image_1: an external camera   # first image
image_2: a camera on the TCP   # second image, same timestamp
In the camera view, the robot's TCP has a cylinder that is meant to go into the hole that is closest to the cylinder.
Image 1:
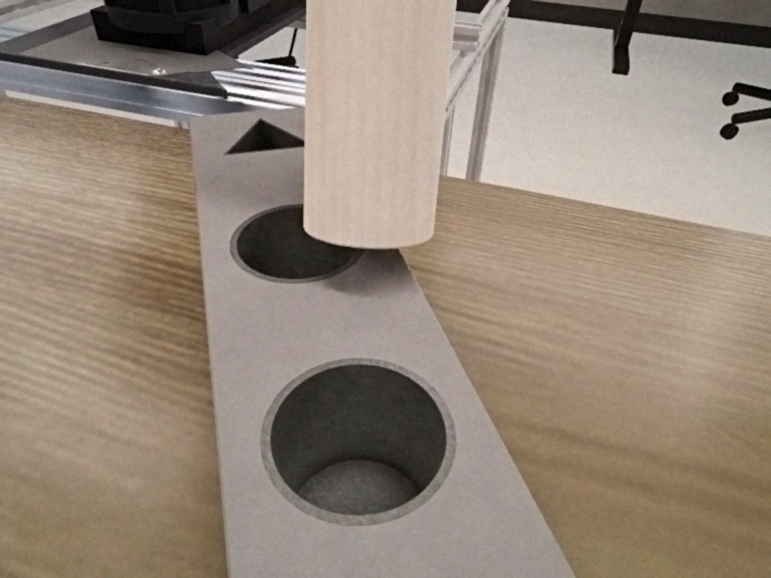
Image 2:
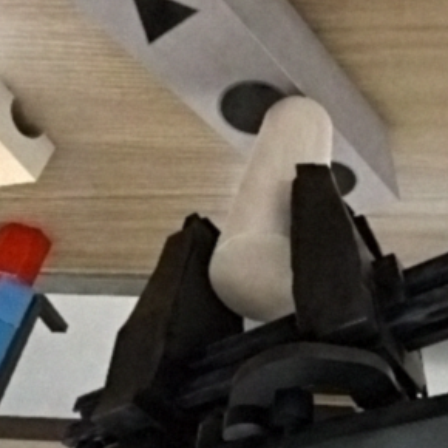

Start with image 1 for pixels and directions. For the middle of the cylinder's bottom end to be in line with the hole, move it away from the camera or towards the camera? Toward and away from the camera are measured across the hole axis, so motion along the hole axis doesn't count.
Away
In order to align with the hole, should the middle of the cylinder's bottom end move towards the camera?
No
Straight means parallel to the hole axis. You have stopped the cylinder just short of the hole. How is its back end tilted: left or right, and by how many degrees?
Right, 4°
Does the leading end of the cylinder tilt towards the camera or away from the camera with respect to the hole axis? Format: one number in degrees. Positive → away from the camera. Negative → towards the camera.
-19
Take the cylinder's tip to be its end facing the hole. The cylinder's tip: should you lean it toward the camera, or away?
away
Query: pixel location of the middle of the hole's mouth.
(298, 240)
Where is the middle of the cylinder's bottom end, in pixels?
(368, 231)
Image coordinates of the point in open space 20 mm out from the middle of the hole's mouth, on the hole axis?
(292, 168)
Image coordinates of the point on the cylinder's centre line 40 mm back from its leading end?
(378, 42)
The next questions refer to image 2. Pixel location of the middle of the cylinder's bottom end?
(297, 127)
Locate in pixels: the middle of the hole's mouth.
(254, 109)
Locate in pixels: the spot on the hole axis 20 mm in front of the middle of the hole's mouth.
(250, 142)
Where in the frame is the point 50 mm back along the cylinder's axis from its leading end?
(283, 191)
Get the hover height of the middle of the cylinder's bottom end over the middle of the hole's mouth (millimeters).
8.7 mm
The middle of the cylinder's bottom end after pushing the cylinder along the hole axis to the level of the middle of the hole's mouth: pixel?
(298, 114)
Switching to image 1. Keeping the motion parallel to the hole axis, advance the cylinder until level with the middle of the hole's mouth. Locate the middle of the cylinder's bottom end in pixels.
(368, 261)
